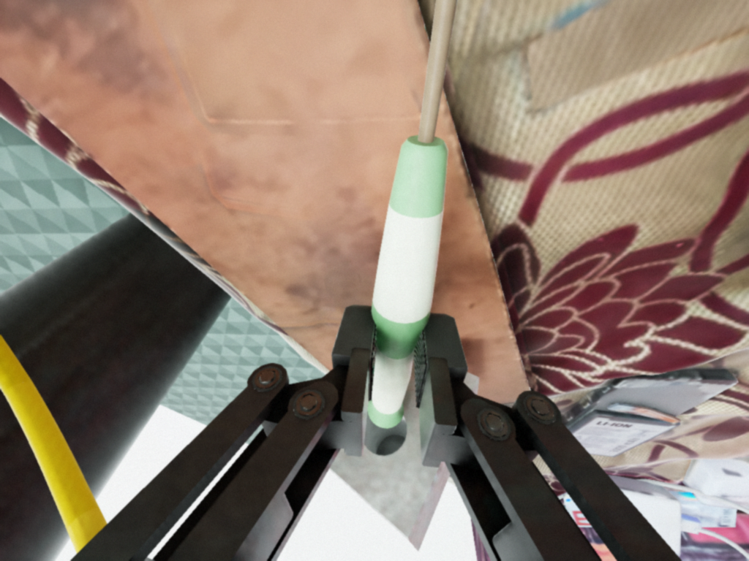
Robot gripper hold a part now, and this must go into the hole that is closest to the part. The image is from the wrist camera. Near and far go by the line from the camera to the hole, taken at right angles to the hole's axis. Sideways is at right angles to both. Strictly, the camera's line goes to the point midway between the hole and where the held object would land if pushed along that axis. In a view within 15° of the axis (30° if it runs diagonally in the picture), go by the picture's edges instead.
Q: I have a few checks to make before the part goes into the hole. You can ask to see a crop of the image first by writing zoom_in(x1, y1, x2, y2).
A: zoom_in(300, 330, 460, 490)
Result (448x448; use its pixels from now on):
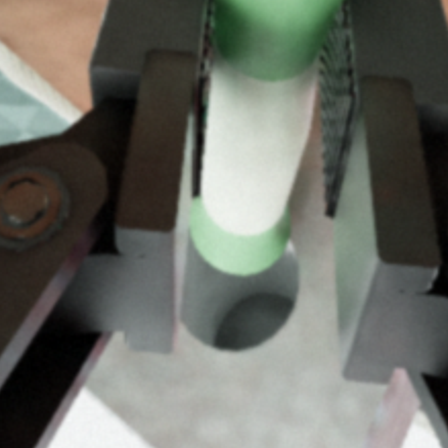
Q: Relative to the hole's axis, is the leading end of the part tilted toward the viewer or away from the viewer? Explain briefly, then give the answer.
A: Leading end at (239, 224)
50 mm back along its center line: (267, 33)
If it were straight, that would be at (163, 20)
The difference has a component of 46.0 px toward the viewer
At about 7.74 px/mm, that's 46.0 / 7.74 = 5.9 mm
Its back end leans asin(5.9 / 50) = 7° that way, so its leading end points away from the viewer
=> away
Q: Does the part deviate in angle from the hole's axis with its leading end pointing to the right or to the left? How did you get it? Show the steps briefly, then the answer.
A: Leading end at (239, 224)
50 mm back along its center line: (267, 33)
If it were straight, that would be at (163, 20)
The difference has a component of 89.3 px to the right
At about 9.58 px/mm, that's 89.3 / 9.58 = 9.3 mm
Its back end leans asin(9.3 / 50) = 11° that way, so its leading end points to the left
=> left
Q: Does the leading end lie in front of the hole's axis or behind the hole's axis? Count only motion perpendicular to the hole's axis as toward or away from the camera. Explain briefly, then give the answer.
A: Leading end at (239, 224), hole at (234, 276)
Gap along the axis ≈ 2.9 mm
Pushed straight in, it lands at (242, 233)
Its miss has a component of 35.5 px away from the viewer
Scale that way ≈ 6.93 px/mm
Offset = 35.5 / 6.93 = 5.1 mm
=> behind
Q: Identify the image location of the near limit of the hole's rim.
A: (260, 344)
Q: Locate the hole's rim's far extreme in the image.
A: (211, 216)
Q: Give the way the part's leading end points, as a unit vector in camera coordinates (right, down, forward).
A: [-0.03, 0.73, 0.69]
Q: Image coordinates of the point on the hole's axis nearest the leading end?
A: (231, 268)
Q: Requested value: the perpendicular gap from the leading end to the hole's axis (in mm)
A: 6.1
